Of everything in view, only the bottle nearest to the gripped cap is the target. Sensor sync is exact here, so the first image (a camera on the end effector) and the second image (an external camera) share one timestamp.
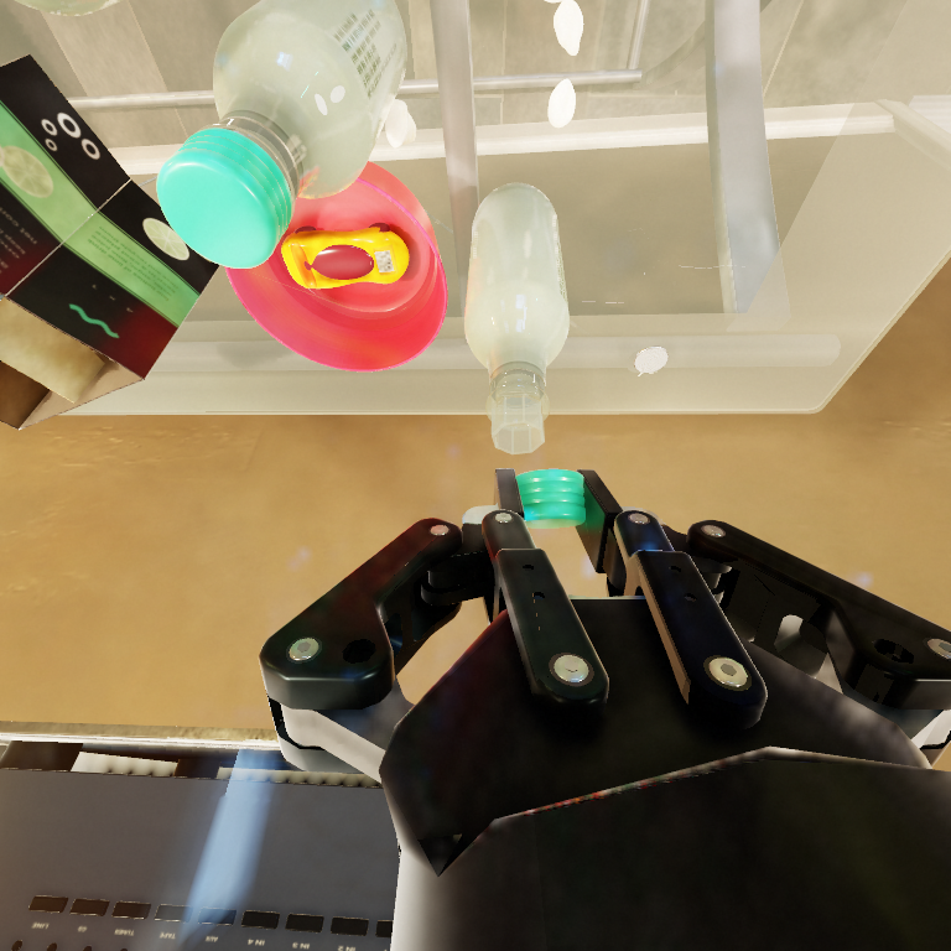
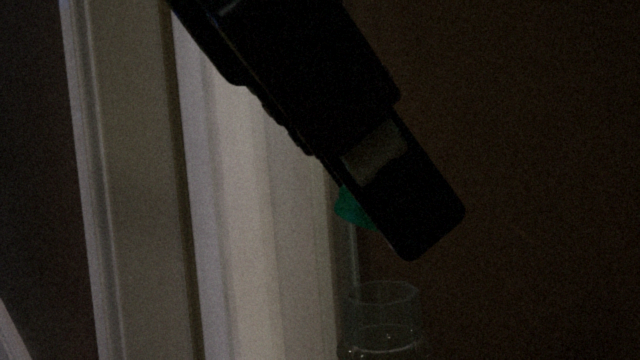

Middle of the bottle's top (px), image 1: (518, 438)
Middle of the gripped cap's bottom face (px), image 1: (547, 477)
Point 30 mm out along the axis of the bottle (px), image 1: (519, 506)
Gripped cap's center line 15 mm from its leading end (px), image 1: (549, 518)
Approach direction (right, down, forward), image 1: [0.04, -0.82, 0.57]
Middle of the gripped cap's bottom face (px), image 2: (379, 224)
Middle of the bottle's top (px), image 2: (380, 292)
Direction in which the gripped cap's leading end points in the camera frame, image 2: [-0.26, 0.95, 0.16]
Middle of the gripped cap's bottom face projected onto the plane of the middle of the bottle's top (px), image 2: (383, 278)
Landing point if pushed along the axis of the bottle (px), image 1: (545, 445)
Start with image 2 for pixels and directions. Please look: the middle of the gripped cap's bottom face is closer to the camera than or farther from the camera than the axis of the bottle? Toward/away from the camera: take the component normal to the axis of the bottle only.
Farther
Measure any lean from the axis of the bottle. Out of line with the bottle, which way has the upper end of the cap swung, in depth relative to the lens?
Away from the lens
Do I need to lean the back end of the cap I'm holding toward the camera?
Yes.
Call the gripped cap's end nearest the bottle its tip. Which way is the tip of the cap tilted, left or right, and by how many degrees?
Left, 19.0 degrees
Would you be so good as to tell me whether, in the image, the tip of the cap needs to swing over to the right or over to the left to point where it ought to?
It needs to swing 19.0° over to the right.
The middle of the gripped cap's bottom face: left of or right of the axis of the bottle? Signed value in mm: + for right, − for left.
0.9
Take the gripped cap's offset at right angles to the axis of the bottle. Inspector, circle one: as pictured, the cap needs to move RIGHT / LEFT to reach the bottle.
Left
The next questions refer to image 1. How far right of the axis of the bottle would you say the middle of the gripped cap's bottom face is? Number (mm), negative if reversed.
10.1
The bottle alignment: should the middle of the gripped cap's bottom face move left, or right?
Left
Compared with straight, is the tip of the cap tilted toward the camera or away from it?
The tip is tilted 20.4° toward the camera.
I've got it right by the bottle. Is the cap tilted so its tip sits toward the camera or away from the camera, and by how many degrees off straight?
Tip toward the camera, 20.4°
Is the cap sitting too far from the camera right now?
Yes
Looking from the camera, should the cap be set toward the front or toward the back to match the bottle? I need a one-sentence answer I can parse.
It should be set toward the front.
